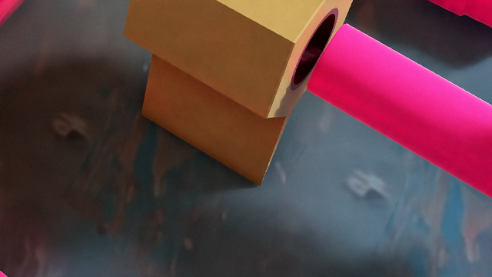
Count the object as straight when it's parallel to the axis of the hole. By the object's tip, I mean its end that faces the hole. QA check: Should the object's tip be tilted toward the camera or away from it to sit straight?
The tip should be tilted 3.8° away from the camera.
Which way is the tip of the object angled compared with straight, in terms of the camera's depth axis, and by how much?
Toward the camera, 3.8°
